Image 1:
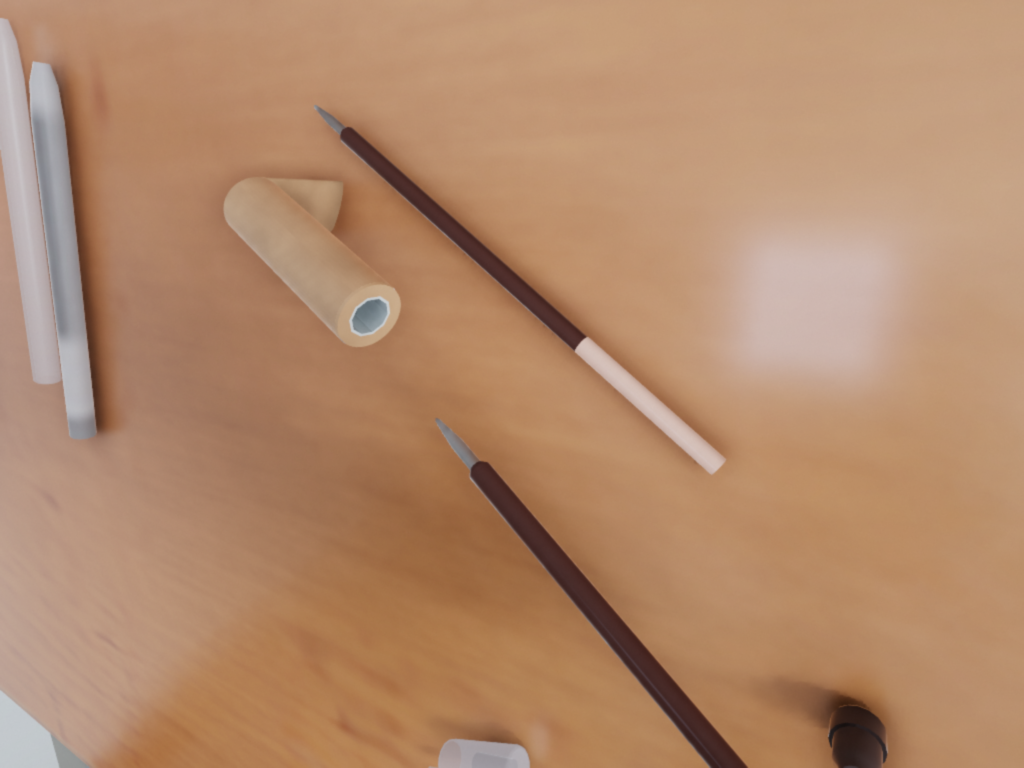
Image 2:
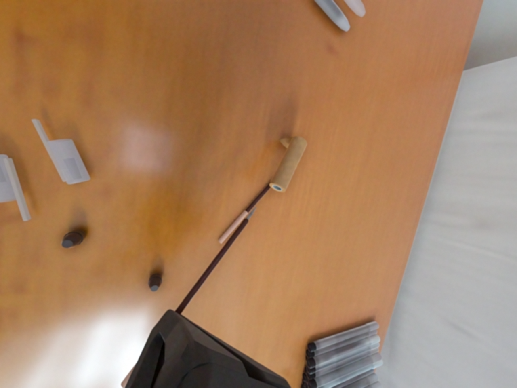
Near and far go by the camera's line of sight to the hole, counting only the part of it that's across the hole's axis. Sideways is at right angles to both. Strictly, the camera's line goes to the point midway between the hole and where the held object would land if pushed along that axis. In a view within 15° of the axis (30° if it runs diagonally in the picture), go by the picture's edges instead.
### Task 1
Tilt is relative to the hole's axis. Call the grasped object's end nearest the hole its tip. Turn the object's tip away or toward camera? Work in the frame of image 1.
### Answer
away

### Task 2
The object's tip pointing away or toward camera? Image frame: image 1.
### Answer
toward

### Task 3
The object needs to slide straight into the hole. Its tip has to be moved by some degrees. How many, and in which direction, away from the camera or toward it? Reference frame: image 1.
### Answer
9 degrees, away from the camera.

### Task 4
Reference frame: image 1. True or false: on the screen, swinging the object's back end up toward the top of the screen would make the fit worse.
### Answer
False

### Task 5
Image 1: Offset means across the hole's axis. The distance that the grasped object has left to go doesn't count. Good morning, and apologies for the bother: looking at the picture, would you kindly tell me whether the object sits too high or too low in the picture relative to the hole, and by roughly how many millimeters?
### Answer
Too low, by 4.6 mm

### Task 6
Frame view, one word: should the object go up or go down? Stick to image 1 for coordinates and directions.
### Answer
up

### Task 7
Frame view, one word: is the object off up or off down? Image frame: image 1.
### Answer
down

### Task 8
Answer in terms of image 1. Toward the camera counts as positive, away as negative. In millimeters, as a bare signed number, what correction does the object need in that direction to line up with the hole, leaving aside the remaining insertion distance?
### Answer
6.3
